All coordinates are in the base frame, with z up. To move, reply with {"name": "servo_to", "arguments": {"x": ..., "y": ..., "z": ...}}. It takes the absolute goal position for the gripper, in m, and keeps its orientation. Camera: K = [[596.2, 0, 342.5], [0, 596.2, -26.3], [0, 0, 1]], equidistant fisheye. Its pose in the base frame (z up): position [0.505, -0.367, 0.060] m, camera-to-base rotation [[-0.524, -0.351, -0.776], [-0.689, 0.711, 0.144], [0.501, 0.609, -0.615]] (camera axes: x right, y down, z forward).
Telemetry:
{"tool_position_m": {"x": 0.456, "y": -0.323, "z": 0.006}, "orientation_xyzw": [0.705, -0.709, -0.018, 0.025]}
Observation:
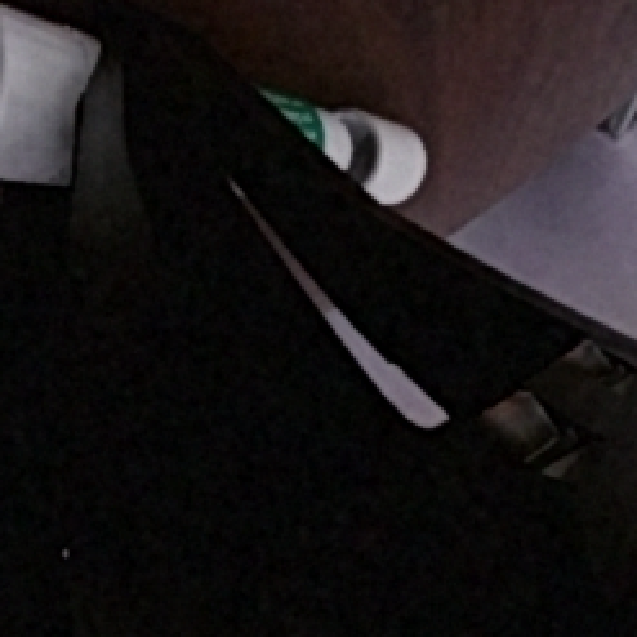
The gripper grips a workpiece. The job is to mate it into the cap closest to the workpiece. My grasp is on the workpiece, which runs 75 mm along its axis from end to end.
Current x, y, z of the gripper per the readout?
{"x": 0.456, "y": -0.323, "z": 0.006}
